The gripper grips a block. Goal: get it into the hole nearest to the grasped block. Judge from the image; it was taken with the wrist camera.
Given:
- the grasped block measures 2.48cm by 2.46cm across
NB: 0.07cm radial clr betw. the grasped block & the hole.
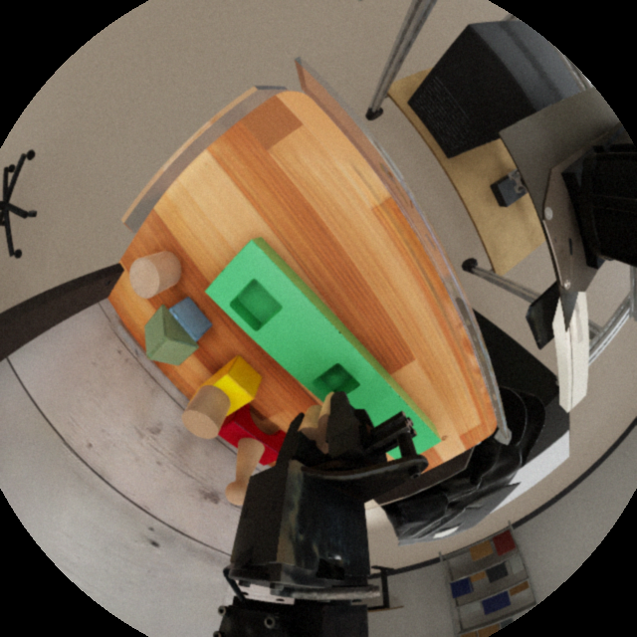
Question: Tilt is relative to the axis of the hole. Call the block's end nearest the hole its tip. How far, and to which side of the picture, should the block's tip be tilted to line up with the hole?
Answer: 8.8° to the left
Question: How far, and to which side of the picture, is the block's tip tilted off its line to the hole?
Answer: 8.8° to the right
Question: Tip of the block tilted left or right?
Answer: Right
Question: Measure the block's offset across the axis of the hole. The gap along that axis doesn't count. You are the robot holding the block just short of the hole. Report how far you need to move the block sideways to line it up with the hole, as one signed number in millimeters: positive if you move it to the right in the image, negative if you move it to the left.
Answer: +4 mm
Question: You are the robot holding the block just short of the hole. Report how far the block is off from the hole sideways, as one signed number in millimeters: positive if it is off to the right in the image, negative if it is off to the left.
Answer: -4 mm
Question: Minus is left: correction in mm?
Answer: 4 mm
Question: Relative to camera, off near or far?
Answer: Far
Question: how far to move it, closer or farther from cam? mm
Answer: closer, 8 mm
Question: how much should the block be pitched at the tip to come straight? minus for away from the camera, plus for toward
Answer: +10.1°
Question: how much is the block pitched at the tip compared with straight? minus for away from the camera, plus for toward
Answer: -10.1°
